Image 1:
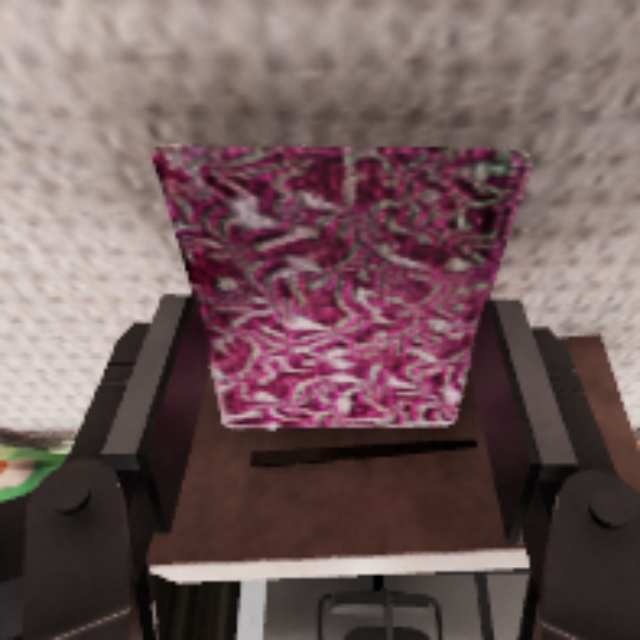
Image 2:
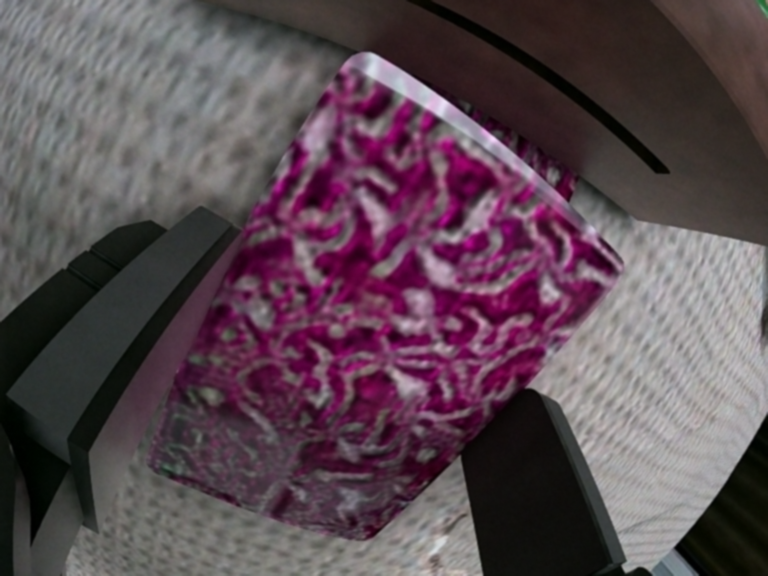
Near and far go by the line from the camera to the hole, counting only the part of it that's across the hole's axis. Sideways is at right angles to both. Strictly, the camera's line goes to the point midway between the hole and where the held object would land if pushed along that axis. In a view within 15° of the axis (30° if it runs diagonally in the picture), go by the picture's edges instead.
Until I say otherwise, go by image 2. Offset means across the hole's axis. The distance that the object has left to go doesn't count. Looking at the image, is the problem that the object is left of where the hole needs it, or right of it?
It's right of it.
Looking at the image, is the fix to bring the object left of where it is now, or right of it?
The fix is to bring it left.
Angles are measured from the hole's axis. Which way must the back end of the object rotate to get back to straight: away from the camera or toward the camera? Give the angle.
Toward the camera, 2°
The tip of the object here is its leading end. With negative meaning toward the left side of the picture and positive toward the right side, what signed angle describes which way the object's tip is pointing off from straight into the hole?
+11°
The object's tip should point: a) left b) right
a
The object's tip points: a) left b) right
b
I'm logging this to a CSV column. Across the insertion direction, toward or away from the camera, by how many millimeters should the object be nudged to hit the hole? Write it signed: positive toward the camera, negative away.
3.9
